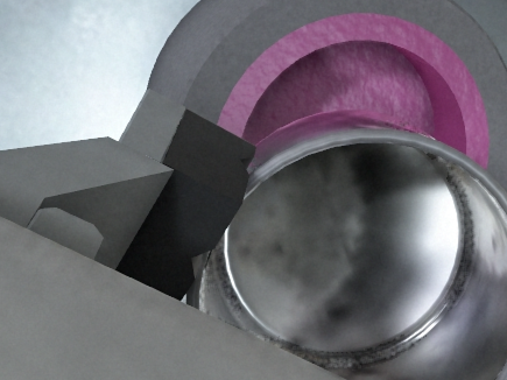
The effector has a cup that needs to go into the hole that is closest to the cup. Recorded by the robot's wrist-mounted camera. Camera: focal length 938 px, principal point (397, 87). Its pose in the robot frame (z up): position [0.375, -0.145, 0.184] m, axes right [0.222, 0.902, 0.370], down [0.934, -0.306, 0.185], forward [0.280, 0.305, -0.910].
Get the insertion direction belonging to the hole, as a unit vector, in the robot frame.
[0.00, 0.00, -1.00]
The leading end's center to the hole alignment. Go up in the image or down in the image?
Up
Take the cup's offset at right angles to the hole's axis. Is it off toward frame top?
No
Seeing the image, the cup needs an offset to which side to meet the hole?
The right
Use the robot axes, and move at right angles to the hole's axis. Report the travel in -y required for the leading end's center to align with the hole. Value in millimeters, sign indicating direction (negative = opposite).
-11.7
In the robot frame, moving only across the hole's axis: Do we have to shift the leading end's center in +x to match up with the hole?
No
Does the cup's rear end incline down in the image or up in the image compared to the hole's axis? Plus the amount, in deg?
1.7° up
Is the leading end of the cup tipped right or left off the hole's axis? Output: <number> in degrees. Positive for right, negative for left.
12.2
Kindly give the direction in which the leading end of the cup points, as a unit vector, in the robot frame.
[0.08, 0.20, -0.98]
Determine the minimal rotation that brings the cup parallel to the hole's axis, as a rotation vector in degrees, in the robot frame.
[-11, 5, 0]
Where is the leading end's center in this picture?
(345, 239)
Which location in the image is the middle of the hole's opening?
(357, 159)
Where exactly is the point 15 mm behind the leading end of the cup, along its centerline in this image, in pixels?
(358, 277)
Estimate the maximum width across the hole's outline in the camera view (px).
243
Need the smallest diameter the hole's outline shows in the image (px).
219
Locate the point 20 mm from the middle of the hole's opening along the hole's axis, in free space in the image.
(400, 192)
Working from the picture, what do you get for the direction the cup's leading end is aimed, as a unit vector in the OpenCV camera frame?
[-0.17, -0.17, 0.97]
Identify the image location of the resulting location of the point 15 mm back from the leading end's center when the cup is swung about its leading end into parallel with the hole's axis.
(382, 277)
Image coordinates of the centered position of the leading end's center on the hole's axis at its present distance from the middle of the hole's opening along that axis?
(416, 205)
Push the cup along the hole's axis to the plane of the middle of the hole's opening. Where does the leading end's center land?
(296, 188)
